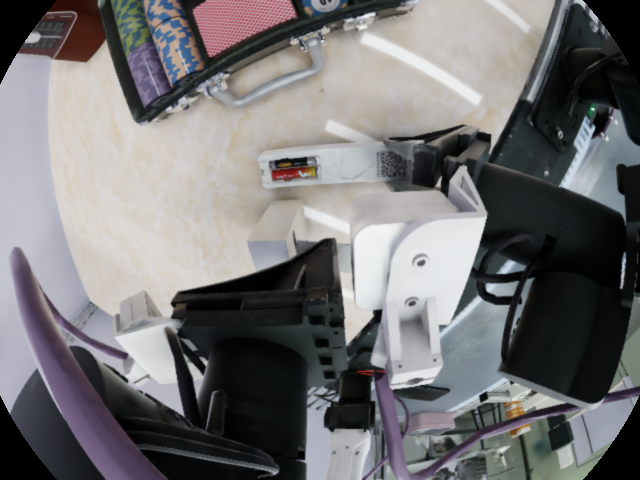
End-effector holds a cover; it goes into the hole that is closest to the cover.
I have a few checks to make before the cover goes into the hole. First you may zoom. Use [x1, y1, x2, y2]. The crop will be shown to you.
[250, 200, 350, 300]
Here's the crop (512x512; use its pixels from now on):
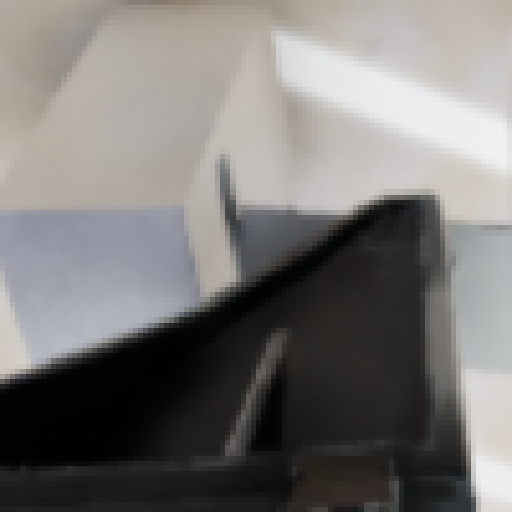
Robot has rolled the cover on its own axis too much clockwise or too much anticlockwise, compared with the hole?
clockwise
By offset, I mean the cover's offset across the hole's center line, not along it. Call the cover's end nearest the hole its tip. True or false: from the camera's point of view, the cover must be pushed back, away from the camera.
True
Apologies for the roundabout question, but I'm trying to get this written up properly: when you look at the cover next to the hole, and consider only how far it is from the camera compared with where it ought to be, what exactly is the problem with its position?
It's too close to the camera
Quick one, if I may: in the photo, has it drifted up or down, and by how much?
Down, 9.1 mm
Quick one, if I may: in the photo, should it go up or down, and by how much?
Up, 9.1 mm
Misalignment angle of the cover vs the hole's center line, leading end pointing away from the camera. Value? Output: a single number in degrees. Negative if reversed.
11.4
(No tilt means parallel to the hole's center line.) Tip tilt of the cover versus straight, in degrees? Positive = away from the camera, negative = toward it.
+11.4°
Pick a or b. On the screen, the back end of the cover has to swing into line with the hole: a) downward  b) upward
b
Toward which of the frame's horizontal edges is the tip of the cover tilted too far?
Toward the top edge
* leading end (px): x=244, y=271
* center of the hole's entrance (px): x=232, y=220
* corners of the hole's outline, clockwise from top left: x=225, y=145, x=247, y=267, x=240, y=292, x=216, y=169
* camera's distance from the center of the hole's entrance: 23.2 cm
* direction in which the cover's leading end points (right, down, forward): [-0.94, -0.07, 0.34]
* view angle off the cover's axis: 65.1°
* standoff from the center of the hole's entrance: 6.0 mm
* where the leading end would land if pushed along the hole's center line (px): x=210, y=271
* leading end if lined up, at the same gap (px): x=264, y=219
